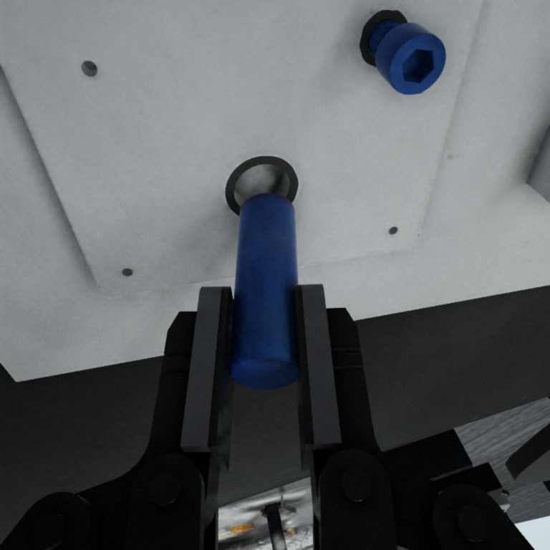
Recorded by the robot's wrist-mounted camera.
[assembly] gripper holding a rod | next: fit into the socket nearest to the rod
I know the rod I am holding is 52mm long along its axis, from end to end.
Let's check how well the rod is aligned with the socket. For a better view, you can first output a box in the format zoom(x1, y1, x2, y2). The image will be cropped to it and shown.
zoom(170, 100, 440, 370)
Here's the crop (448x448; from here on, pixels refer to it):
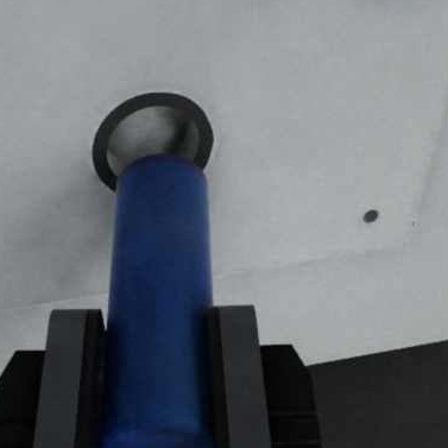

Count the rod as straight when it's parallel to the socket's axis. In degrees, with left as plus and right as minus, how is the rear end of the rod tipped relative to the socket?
+13°

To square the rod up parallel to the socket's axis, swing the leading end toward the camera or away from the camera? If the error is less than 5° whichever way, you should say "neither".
neither

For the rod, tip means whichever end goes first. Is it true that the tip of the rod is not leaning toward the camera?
No

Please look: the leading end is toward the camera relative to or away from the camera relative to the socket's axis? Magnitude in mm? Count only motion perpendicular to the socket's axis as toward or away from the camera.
Away, 4.1 mm

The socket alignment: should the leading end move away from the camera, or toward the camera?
Toward

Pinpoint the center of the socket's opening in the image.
(154, 149)

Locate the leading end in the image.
(162, 187)

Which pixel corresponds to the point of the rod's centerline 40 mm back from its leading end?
(160, 380)

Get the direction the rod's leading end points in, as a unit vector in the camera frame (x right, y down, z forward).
[0.00, -0.77, 0.64]

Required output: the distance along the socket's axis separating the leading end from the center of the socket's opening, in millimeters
5.6 mm

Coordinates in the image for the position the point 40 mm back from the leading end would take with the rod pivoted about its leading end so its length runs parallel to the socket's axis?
(219, 357)

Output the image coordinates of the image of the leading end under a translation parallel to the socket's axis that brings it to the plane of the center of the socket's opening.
(156, 169)
